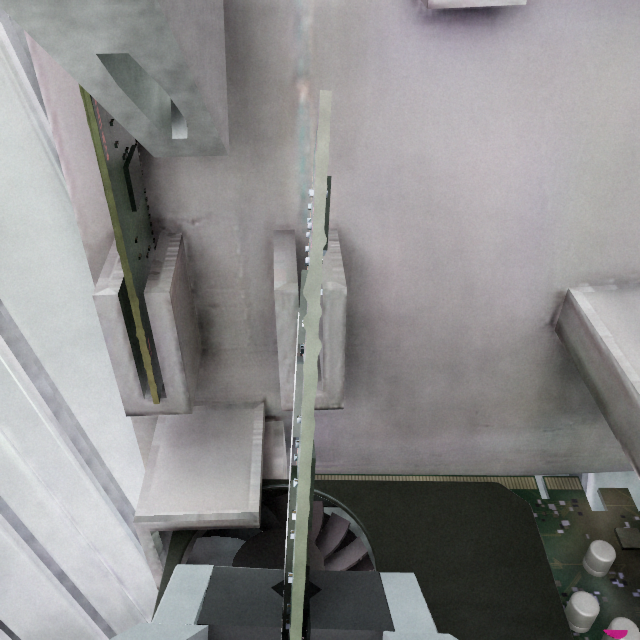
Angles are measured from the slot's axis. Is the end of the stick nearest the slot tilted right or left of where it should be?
right
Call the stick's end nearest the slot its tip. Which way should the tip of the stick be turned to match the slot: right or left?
Left
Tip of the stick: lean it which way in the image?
Left
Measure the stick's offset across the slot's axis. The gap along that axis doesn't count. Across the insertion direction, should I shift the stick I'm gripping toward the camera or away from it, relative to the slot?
I should shift it toward the camera.
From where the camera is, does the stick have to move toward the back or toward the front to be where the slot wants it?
front
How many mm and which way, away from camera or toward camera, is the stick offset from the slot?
7.4 mm away from the camera.
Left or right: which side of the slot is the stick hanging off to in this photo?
right
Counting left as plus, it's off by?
-20.3 mm
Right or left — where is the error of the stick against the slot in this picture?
Right
